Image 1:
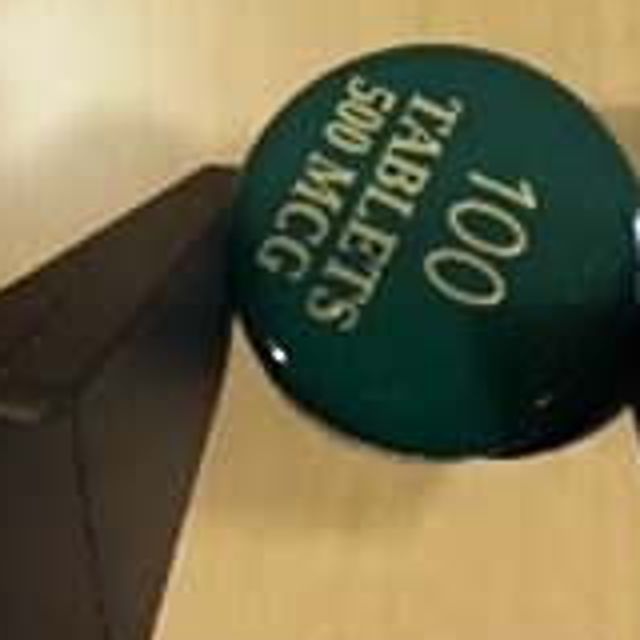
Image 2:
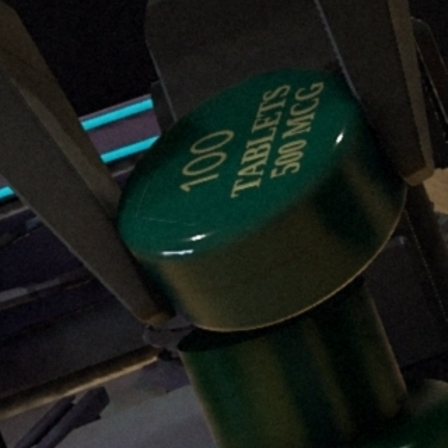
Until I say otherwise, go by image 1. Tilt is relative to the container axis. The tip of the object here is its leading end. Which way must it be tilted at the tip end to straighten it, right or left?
right

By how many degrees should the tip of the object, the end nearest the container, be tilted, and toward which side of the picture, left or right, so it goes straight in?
10° to the right

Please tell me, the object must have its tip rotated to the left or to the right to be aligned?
To the right.

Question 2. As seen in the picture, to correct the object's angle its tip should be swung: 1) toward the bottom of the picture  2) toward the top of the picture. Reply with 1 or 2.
2

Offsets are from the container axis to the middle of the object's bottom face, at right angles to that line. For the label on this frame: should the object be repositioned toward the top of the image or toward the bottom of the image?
Bottom

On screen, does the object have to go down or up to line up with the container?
Down

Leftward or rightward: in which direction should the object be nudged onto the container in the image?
Rightward
